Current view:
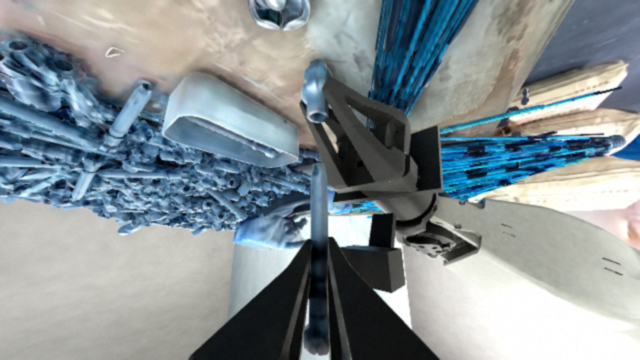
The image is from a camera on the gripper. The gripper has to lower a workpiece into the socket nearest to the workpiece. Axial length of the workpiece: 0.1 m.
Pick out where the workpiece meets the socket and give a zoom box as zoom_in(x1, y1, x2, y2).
zoom_in(230, 80, 400, 250)
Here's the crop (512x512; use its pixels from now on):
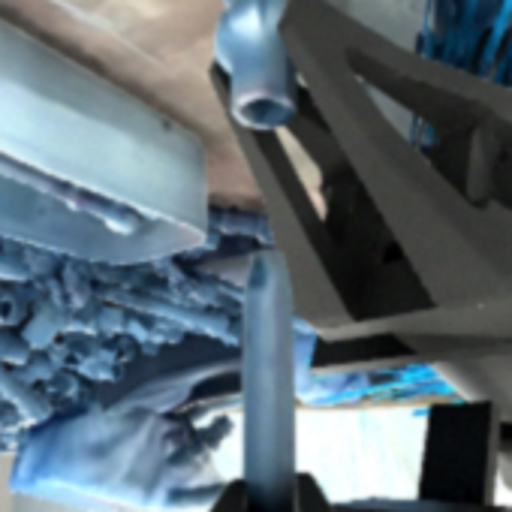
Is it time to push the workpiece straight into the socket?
Yes. It's lined up and straight, so guide it straight in.
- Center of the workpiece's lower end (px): (267,254)
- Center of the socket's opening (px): (264,112)
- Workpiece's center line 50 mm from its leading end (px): (269,501)
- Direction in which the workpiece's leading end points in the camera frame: [-0.01, -0.98, 0.22]
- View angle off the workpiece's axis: 72.8 degrees
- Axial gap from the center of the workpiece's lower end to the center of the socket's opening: 34 mm
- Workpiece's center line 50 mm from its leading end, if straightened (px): (270,502)
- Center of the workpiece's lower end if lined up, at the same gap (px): (265,255)
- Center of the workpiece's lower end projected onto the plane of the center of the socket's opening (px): (265,111)
